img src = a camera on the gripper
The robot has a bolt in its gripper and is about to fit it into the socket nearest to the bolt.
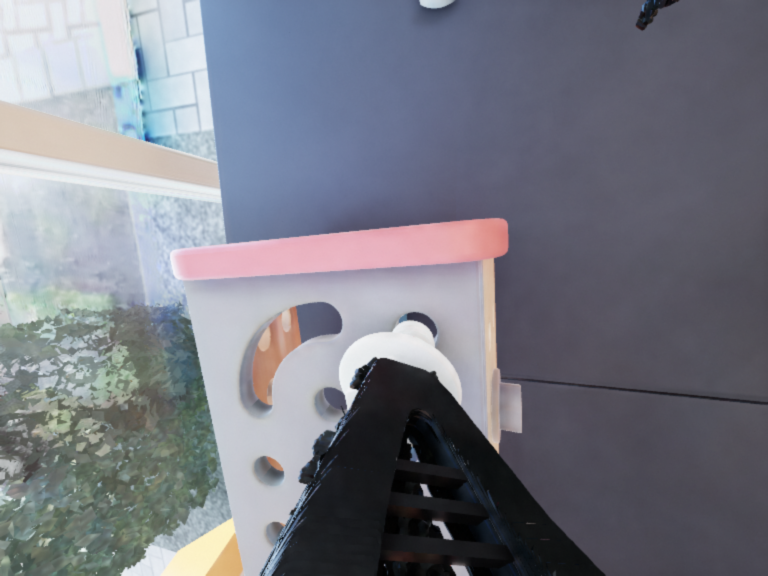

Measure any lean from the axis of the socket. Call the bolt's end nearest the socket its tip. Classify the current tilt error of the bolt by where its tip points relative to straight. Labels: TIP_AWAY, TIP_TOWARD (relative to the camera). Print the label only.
TIP_TOWARD
